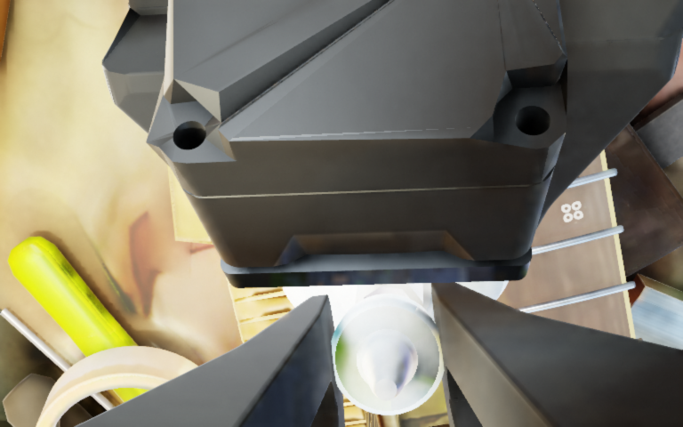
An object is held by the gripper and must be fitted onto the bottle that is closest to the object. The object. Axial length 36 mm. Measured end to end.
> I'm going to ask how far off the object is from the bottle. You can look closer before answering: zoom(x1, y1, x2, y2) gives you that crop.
zoom(220, 157, 490, 427)
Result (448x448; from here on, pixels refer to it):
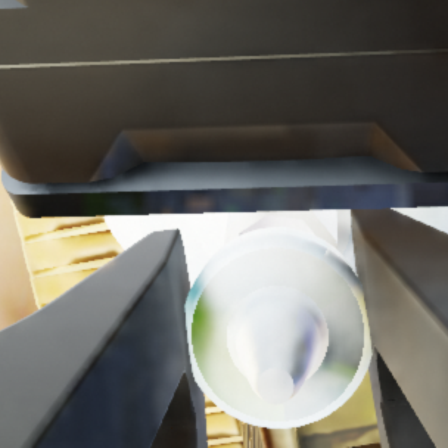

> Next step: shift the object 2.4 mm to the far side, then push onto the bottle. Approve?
No. Swing the object's back end 23 degrees to the far side, pivoting on its leading end. Then make that move, and slide it straight on.

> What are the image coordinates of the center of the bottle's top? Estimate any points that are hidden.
(279,254)

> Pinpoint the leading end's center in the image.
(278,316)

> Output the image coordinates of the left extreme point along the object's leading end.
(189,312)

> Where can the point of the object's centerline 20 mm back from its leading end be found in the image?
(276,350)

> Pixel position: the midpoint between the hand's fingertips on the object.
(273,280)

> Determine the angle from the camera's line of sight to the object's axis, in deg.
7

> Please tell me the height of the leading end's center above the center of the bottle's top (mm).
16.8

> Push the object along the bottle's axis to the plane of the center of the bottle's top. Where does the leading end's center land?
(281,233)

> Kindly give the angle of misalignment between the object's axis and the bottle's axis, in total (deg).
23

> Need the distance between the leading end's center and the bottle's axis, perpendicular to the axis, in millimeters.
2.4
